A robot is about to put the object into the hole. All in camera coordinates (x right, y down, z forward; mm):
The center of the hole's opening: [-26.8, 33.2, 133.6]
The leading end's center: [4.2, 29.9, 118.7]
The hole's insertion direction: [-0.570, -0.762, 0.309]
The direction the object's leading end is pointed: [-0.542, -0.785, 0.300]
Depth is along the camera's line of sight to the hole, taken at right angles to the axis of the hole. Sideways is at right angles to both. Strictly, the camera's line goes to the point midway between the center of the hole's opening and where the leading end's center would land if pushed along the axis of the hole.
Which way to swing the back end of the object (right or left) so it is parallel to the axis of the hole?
right
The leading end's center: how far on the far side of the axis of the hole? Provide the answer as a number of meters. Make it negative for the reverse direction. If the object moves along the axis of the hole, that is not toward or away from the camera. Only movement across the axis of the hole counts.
-0.0148
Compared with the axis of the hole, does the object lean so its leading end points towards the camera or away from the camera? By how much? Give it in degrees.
1 degree towards
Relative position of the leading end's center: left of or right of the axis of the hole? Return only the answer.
right
